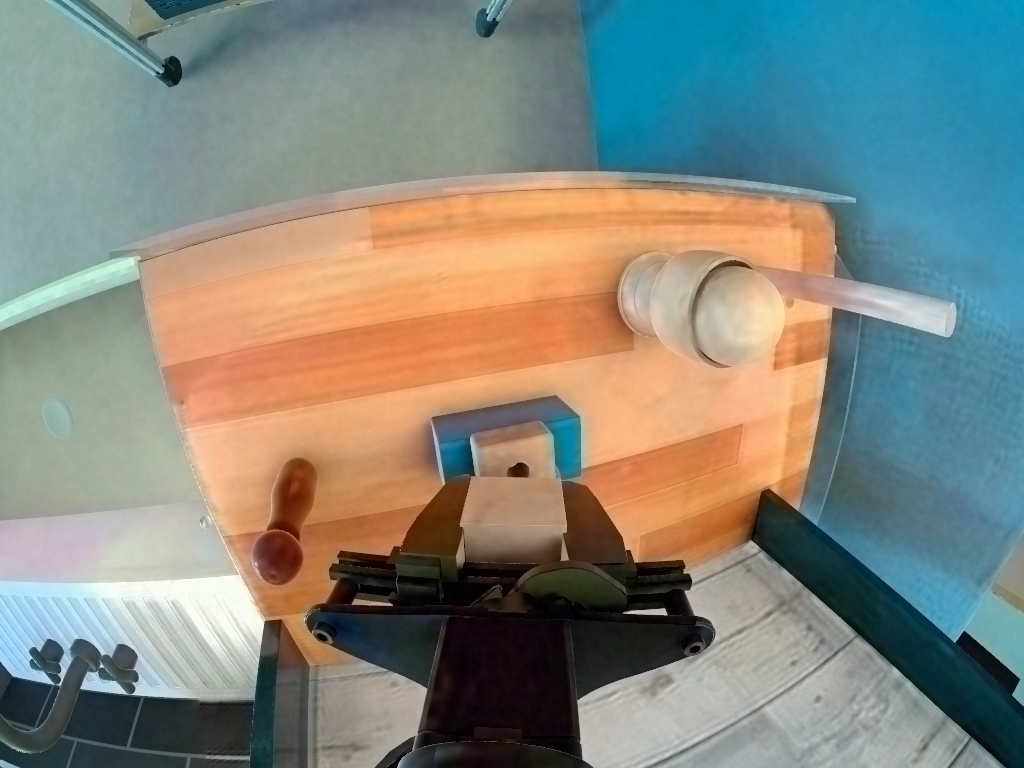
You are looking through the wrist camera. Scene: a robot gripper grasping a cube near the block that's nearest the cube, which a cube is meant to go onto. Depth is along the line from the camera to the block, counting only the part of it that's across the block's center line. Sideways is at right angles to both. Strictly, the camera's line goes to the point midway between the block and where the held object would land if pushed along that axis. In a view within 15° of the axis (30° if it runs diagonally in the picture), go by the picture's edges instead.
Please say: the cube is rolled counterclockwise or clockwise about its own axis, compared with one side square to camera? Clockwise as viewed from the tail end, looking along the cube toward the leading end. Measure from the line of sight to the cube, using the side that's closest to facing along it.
Counterclockwise

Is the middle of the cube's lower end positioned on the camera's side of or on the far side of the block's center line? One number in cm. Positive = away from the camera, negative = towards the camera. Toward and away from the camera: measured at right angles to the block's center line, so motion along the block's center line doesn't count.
+0.01

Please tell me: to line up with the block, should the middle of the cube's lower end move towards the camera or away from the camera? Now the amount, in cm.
Towards, 0.01 cm

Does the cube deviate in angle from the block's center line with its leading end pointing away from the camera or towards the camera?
Away

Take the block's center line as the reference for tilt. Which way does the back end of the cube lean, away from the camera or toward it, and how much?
Toward the camera, 9.9 degrees.

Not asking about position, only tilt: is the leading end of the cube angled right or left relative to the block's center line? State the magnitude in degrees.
Right, 15.3 degrees

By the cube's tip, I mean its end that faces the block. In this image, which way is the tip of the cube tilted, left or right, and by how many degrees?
Right, 15.3 degrees

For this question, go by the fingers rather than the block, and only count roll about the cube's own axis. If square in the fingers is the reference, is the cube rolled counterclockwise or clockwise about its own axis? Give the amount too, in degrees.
Counterclockwise, 0.1 degrees

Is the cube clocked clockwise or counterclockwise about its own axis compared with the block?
Clockwise

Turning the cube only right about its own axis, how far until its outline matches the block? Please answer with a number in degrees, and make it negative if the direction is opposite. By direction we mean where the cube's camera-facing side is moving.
-5.7

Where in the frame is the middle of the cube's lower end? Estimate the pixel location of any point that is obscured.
(515, 513)

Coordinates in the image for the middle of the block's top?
(519, 474)

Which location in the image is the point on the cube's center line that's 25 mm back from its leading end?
(513, 557)

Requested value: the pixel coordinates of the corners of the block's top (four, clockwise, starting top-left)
(475, 448), (554, 432), (557, 497), (485, 514)

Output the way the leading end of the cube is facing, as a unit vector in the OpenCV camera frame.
[0.04, -0.27, 0.96]

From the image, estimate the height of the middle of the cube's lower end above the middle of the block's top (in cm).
2.00 cm

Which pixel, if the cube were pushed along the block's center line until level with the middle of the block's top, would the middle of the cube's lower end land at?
(500, 485)
